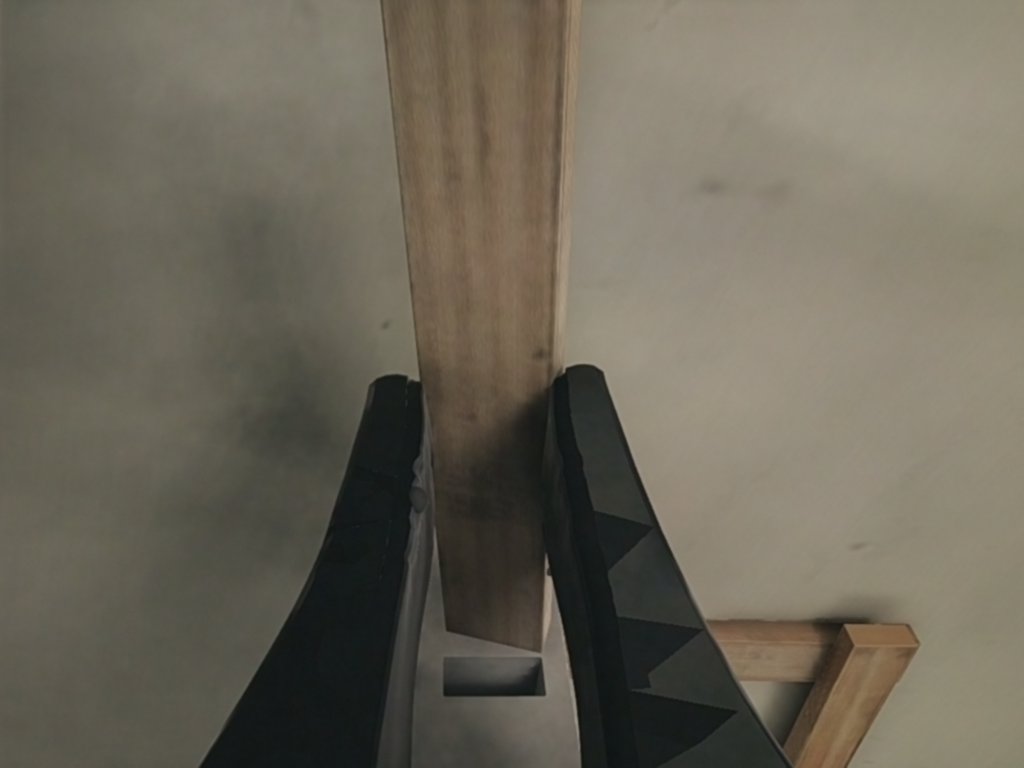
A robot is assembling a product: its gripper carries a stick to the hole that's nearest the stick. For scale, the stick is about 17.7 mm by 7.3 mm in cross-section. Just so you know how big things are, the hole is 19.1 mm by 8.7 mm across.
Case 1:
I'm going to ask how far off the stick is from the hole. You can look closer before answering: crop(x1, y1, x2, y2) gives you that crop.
crop(250, 278, 740, 768)
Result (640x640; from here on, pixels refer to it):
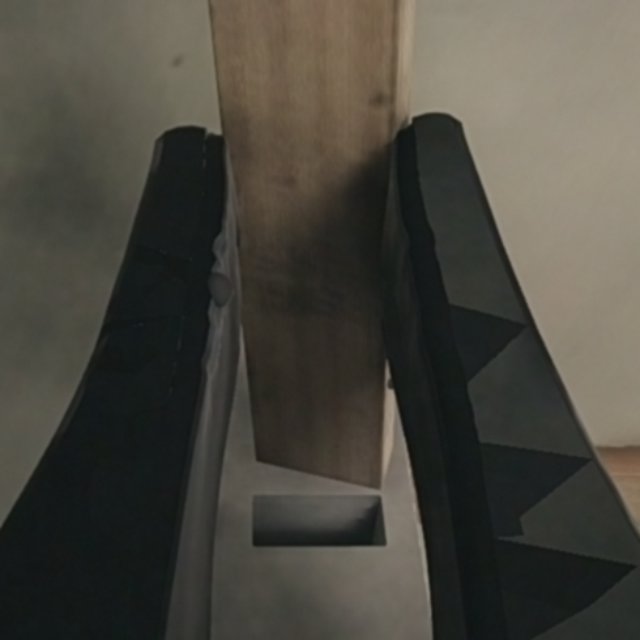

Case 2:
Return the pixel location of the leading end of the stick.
(324, 454)

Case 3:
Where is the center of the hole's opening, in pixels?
(318, 520)

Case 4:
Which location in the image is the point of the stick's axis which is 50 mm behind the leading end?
(318, 194)

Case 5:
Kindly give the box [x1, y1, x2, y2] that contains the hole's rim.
[252, 494, 387, 546]

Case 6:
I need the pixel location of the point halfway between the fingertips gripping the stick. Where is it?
(312, 180)

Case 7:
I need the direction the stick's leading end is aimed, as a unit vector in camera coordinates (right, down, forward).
[0.00, 0.75, 0.66]

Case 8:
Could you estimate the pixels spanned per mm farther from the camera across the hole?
5.9

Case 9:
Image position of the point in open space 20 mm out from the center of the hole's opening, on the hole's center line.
(331, 426)

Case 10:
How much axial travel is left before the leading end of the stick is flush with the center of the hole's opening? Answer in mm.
14 mm

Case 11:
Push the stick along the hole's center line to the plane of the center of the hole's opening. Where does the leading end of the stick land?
(315, 519)

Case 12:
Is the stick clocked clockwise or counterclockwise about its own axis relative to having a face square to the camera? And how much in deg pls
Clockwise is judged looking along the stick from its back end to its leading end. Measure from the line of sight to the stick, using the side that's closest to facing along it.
Clockwise, 16 degrees

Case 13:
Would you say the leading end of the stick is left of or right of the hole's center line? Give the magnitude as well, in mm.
0 mm

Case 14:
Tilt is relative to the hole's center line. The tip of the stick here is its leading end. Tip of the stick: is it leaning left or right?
Right.

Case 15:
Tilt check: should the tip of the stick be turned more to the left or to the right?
left

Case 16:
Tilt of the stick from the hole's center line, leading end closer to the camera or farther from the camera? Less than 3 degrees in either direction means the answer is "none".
Farther

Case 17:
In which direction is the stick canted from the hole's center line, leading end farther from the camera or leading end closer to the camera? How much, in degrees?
Farther, 8 degrees

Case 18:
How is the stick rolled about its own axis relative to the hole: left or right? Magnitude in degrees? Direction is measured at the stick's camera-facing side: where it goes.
Left, 18 degrees

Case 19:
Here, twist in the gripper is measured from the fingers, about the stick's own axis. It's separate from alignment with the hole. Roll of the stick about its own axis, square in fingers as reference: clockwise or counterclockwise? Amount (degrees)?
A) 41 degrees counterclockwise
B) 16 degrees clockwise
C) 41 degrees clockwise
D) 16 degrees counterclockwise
B
